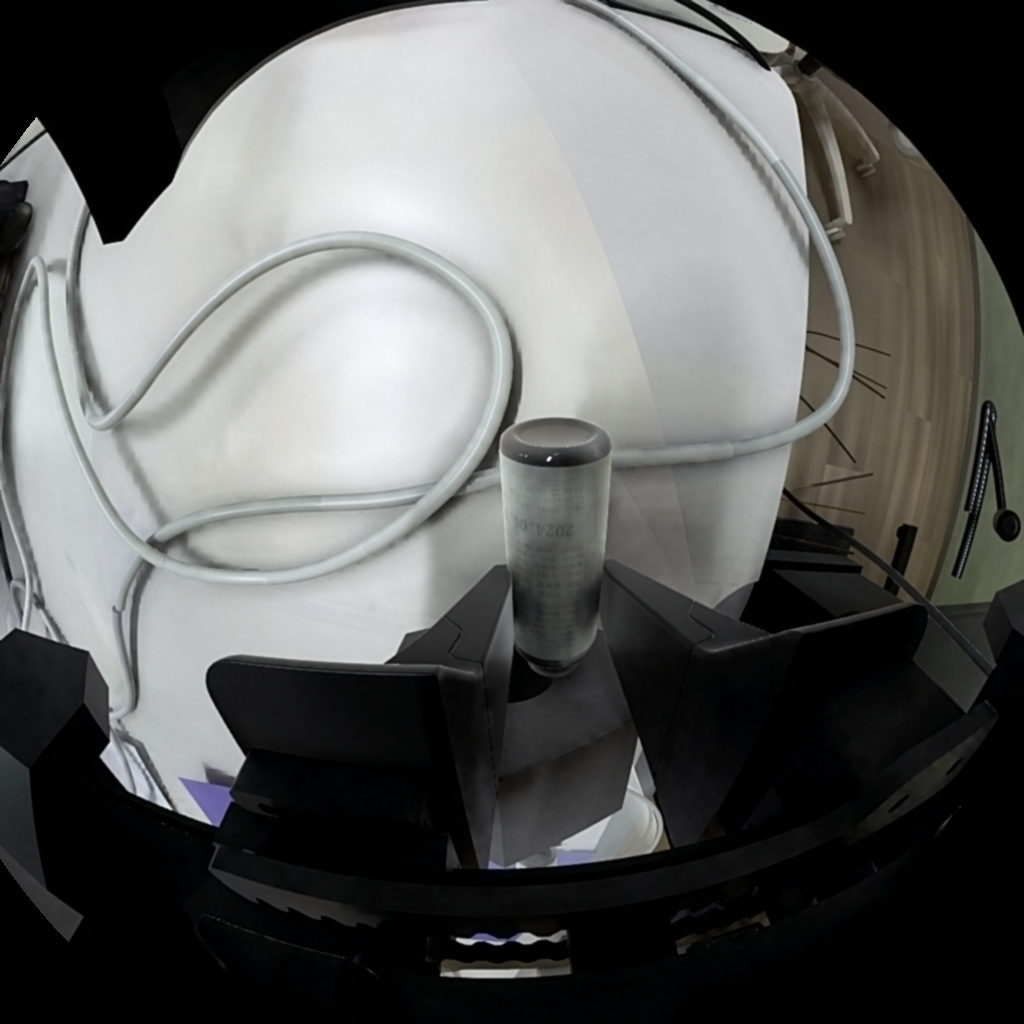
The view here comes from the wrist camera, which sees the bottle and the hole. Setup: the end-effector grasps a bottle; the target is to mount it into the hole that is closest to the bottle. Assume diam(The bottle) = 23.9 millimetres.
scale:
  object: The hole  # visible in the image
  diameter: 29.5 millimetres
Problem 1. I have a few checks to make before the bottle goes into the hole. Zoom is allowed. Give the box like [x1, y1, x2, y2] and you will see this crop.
[300, 310, 800, 810]
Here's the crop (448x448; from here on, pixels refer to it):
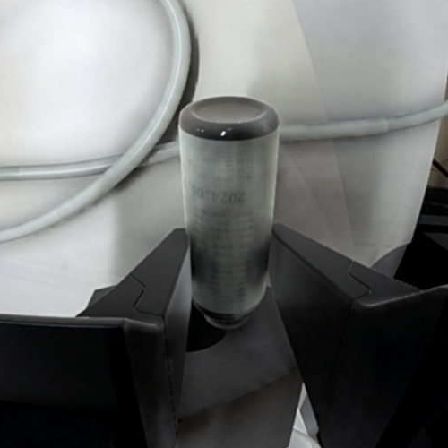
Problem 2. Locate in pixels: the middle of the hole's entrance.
(184, 323)
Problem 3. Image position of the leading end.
(227, 310)
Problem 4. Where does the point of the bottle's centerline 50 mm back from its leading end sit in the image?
(229, 182)
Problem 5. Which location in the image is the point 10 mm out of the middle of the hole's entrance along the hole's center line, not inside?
(183, 298)
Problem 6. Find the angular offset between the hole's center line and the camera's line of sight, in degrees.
53°
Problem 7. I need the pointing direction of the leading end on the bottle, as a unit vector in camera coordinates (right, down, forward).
[0.05, 0.86, 0.51]
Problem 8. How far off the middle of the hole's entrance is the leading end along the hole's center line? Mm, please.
2 mm
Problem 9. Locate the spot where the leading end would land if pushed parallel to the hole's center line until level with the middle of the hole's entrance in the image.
(226, 315)
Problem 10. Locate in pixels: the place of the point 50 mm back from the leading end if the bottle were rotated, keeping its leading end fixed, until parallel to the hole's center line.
(228, 164)
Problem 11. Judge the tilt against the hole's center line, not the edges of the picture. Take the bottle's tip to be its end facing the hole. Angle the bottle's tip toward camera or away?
toward
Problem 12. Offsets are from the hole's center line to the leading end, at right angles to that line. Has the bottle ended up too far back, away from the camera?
Yes
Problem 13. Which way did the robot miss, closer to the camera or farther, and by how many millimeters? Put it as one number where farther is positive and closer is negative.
+4 mm
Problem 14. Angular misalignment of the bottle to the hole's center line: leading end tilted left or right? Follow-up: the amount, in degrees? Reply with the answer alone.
right, 1°
